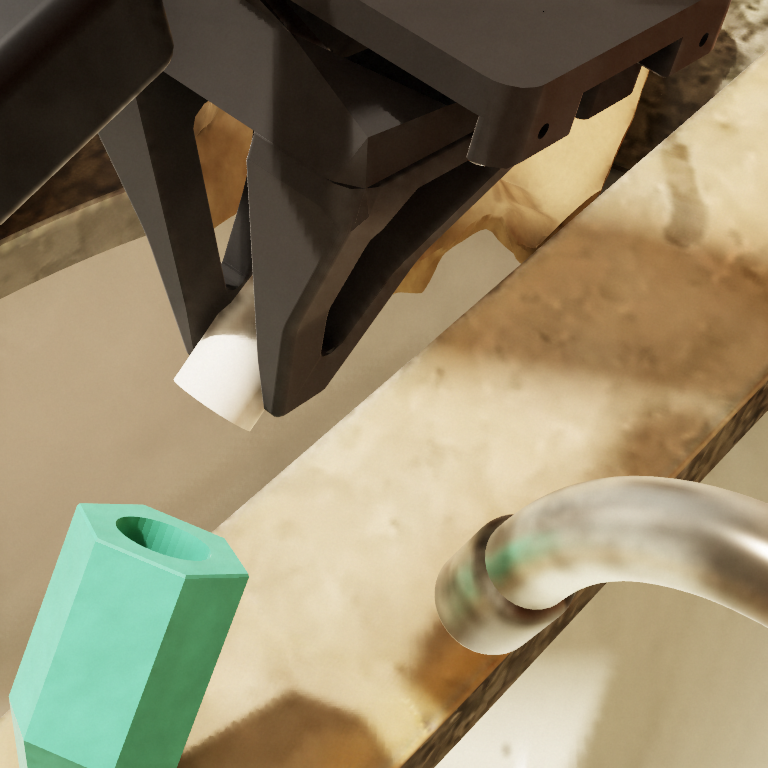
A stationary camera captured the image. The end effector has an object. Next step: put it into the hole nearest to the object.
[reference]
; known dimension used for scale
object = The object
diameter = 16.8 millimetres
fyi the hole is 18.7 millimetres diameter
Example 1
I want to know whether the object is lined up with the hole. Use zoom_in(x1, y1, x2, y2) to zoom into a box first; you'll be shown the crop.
zoom_in(0, 230, 380, 610)
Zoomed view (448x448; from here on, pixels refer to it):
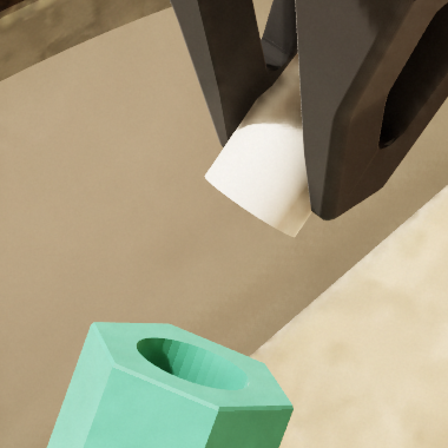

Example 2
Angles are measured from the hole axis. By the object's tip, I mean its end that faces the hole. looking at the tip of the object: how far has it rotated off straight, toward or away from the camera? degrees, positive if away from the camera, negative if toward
-7.7°

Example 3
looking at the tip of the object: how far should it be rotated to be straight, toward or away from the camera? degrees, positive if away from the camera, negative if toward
+7.7°

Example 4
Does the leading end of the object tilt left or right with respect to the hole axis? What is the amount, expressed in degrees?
Left, 13.9°

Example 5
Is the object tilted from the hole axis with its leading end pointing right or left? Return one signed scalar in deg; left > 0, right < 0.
13.9
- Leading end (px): (250, 206)
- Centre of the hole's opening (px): (193, 363)
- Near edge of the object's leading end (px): (249, 212)
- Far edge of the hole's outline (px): (199, 347)
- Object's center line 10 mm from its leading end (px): (286, 153)
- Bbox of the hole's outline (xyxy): [136, 337, 249, 389]
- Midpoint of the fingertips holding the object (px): (300, 169)
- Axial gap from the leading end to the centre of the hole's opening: 27.0 mm
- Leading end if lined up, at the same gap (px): (251, 206)
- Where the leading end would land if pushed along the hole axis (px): (192, 363)
